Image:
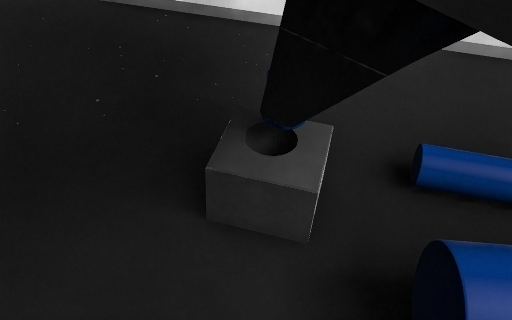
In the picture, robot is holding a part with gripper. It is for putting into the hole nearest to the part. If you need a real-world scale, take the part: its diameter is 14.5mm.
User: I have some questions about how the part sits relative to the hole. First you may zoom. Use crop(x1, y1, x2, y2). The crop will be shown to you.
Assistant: crop(220, 60, 370, 210)
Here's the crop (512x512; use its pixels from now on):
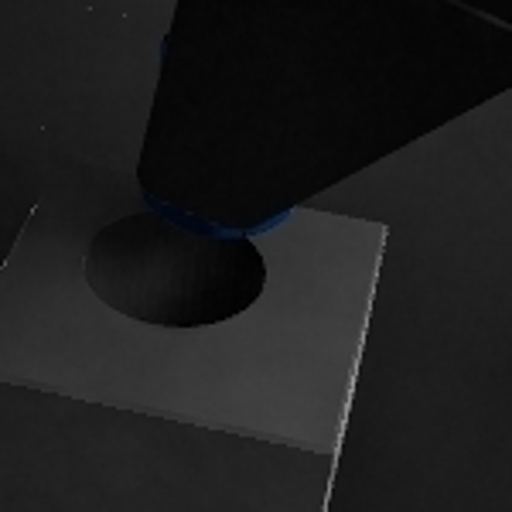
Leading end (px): (217, 192)
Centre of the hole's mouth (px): (174, 266)
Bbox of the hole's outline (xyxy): [82, 211, 266, 327]
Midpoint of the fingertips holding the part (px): (212, 158)
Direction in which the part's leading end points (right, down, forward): [-0.07, 0.75, 0.66]
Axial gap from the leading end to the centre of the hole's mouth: 3.6 mm
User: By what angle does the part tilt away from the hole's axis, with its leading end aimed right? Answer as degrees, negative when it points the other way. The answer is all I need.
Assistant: -1
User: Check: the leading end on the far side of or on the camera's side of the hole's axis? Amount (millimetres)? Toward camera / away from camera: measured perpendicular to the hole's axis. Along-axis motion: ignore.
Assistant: 7.0 mm to the far side
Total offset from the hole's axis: 7.7 mm
